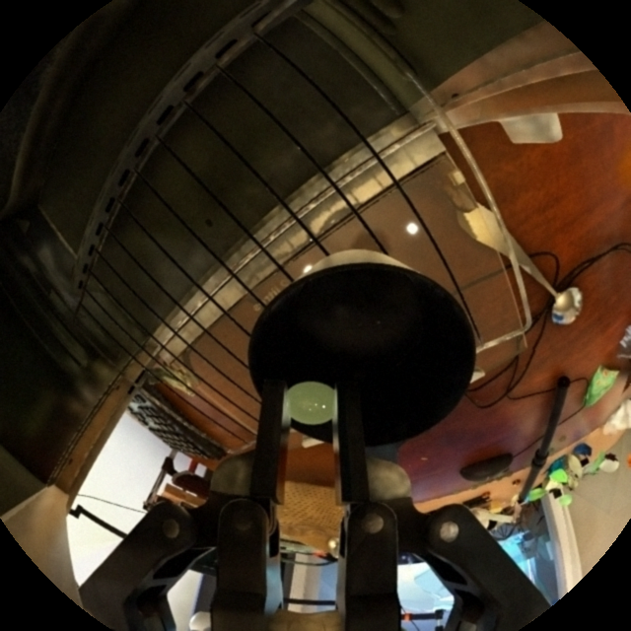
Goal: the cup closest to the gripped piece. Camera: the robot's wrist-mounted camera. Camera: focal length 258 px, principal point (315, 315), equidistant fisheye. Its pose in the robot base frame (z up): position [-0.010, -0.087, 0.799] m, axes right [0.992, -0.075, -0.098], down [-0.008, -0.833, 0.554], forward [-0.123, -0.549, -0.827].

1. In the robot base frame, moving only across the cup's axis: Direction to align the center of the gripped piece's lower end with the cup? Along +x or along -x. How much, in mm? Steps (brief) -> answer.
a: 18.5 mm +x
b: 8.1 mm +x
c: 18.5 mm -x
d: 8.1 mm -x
Move right ≈ 18.5 mm, along [1.00, -0.04, 0.00]
Move farther from the camera ≈ -0.1 mm, along [-0.04, -1.00, 0.00]
x: 18.5 × 1.0 + -0.1 × -0.04 = 18.5 mm
So: a
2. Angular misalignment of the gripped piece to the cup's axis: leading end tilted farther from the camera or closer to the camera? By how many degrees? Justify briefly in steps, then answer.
Leading end at (311, 395)
10 mm back along its center line: (311, 418)
If it were straight, that would be at (308, 419)
The difference has a component of 0.3 px closer to the camera
At about 1.68 px/mm, that's 0.3 / 1.68 = 0.2 mm
Its rear end leans asin(0.2 / 10) = 1° that way, so its leading end points farther from the camera
So: 1 degree farther
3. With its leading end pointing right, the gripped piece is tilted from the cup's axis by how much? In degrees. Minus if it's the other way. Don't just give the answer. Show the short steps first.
Leading end at (311, 395)
10 mm back along its center line: (311, 418)
If it were straight, that would be at (308, 419)
The difference has a component of 2.7 px right
At about 3.11 px/mm, that's 2.7 / 3.11 = 0.9 mm
Its rear end leans asin(0.9 / 10) = 5° that way, so its leading end points left
So: -5
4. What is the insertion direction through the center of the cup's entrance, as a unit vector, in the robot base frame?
[0.00, 0.00, -1.00]
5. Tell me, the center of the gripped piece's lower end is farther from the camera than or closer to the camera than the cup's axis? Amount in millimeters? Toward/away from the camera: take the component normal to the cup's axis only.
0.1 mm farther
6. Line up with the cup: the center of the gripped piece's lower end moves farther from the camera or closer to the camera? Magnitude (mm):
0.1 mm closer
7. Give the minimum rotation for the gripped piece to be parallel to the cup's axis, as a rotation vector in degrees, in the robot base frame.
[1, -5, 0]
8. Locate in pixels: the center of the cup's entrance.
(364, 387)
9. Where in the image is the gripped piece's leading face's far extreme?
(312, 410)
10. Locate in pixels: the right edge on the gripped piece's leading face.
(337, 394)
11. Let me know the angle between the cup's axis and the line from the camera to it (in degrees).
50
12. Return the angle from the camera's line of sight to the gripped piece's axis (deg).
50
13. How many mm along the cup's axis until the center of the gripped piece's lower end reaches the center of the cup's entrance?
4.4 mm
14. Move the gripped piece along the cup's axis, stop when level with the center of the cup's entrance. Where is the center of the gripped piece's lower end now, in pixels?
(313, 386)
